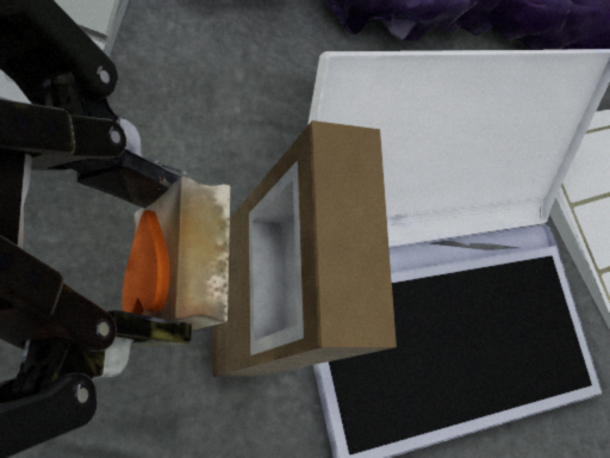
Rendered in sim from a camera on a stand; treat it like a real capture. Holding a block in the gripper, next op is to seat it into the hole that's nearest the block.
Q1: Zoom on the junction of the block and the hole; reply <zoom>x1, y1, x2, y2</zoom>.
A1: <zoom>50, 110, 380, 440</zoom>
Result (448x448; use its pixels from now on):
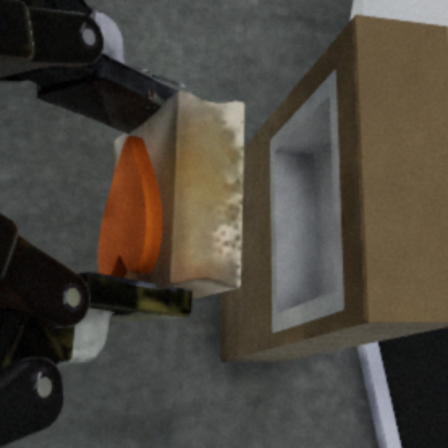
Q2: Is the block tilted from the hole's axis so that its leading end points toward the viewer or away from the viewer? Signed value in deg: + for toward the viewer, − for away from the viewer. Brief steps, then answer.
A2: If it were straight, the block would be seen about 79° from end-on
It's seen about 67° from end-on
Its rear end leans 79 - 67 = 12° toward the viewer, so its leading end points away from the viewer
Answer: -12
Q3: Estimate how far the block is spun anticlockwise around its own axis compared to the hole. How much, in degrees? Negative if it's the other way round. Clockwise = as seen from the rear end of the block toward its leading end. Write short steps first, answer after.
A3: Across its leading end, its midline runs from [200, 298] to [206, 127]
Matched to the hole, that would run from [200, 298] to [205, 127]
So it's rolled about 1° clockwise
Answer: -1
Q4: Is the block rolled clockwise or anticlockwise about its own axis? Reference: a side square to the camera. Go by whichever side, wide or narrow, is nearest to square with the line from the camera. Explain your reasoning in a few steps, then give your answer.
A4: Across its leading end, its midline runs from [200, 298] to [206, 127]
Square to the camera, that would run from [192, 298] to [214, 124]
So it's rolled about 13° anticlockwise
Answer: Anticlockwise
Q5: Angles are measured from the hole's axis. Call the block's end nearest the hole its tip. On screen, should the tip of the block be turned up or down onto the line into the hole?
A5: up
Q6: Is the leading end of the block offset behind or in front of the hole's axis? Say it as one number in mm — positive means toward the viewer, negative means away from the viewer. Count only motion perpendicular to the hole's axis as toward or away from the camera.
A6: 1.1
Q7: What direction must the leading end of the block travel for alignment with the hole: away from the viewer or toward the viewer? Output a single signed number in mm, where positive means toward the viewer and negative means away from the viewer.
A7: -1.1
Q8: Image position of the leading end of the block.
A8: [203, 210]
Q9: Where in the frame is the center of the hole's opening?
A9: [301, 212]
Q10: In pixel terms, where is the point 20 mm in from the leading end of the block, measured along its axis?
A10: [132, 202]
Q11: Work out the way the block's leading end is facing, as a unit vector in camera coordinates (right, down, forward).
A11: [0.84, 0.14, 0.53]
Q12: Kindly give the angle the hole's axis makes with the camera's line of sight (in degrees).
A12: 73°
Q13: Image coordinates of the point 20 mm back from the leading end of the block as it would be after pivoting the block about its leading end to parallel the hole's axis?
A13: [128, 207]
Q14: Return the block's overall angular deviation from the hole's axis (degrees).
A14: 13°
